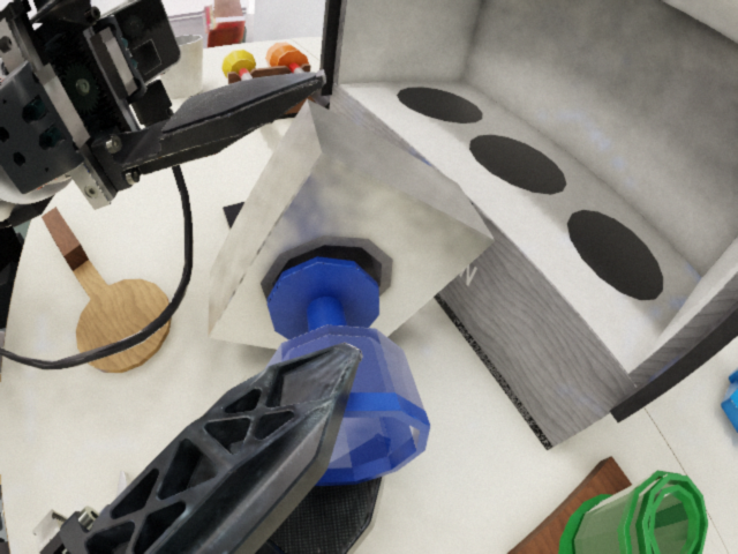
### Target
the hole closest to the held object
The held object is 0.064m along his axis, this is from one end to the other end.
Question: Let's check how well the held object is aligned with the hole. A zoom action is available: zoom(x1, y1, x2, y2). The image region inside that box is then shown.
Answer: zoom(90, 130, 490, 530)
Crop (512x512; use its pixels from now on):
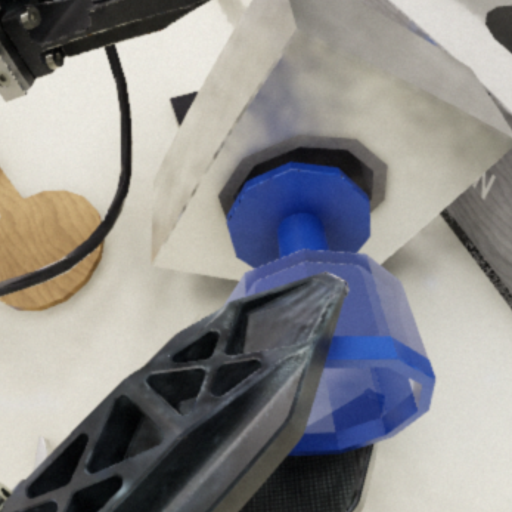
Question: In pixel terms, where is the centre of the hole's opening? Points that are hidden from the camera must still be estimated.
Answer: [305, 197]
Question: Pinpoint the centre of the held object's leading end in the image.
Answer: [299, 222]
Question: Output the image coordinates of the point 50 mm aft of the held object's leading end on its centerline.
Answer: [322, 362]
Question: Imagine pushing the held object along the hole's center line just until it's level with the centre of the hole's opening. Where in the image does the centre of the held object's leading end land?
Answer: [295, 202]
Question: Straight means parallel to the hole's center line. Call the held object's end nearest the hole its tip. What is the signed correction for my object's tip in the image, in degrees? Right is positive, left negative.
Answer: -1.8°
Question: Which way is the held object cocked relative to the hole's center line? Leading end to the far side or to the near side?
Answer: far side
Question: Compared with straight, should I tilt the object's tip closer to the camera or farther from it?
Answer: Closer to the camera.
